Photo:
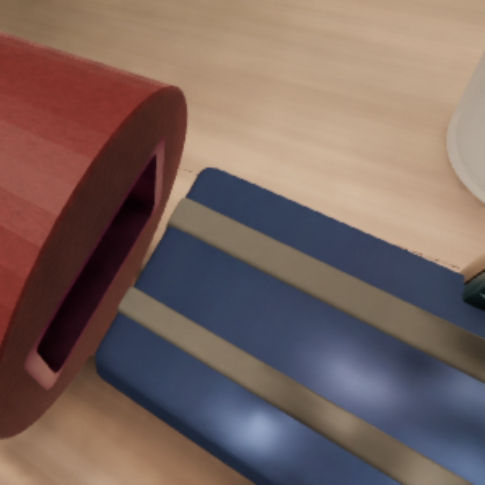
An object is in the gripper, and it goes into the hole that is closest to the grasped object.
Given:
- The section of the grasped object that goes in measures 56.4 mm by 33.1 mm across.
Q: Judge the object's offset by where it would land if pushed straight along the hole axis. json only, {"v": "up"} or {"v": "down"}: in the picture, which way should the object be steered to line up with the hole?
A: {"v": "down"}
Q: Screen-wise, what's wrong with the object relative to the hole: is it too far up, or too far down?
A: It's too far up on the screen.
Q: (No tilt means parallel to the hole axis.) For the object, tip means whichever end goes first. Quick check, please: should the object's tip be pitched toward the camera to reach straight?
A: No
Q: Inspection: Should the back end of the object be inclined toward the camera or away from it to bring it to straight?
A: The back end should be inclined 4° toward the camera.
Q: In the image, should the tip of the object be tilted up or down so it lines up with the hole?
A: down
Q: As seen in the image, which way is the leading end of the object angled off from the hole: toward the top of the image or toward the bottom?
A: top
